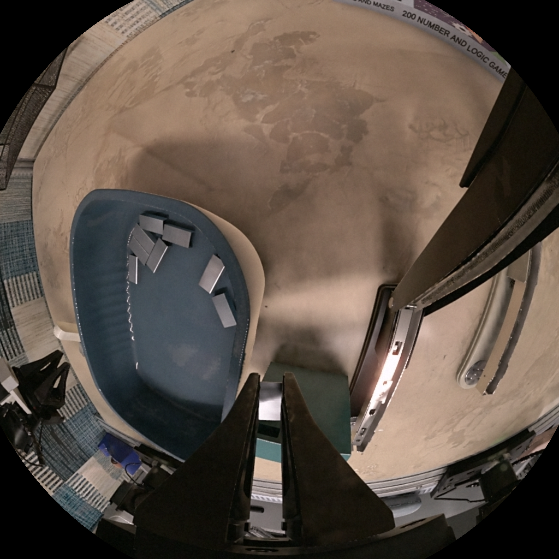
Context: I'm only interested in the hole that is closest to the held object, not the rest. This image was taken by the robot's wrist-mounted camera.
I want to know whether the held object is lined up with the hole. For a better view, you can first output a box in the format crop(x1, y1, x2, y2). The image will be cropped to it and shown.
crop(210, 360, 320, 470)
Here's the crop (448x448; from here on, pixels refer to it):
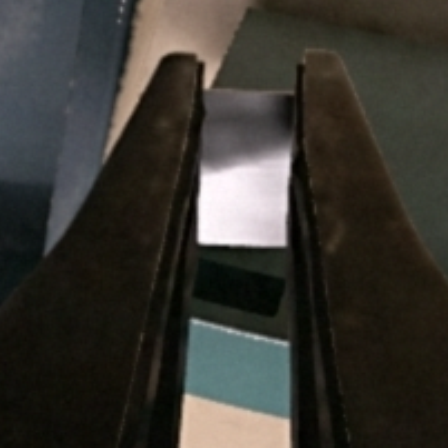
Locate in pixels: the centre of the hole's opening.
(232, 286)
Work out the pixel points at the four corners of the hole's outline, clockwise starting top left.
(191, 255), (287, 279), (275, 318), (175, 292)
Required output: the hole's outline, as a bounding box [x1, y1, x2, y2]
[175, 255, 287, 318]
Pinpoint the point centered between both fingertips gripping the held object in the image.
(251, 102)
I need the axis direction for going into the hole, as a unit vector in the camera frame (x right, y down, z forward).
[-0.11, 0.96, 0.27]
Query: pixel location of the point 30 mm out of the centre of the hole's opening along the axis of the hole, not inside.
(250, 153)
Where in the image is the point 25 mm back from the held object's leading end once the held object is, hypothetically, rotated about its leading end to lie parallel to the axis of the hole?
(264, 99)
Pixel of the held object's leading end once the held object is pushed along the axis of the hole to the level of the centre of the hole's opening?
(237, 286)
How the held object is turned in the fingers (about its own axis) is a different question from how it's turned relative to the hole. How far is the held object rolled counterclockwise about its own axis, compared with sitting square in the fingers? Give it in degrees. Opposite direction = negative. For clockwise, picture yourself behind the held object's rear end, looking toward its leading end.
1
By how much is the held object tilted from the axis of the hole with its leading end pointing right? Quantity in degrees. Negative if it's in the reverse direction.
4
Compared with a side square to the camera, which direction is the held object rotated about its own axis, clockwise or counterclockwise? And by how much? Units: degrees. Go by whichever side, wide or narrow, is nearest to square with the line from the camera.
counterclockwise, 1 degree
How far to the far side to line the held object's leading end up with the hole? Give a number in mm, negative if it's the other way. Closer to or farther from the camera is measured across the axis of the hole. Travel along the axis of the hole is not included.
-0.1
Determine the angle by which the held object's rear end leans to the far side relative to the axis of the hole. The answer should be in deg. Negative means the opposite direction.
5
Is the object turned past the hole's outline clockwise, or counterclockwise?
counterclockwise
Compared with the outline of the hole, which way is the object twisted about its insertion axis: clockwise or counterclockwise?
It's twisted counterclockwise.
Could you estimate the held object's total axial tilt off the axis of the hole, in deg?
6 degrees
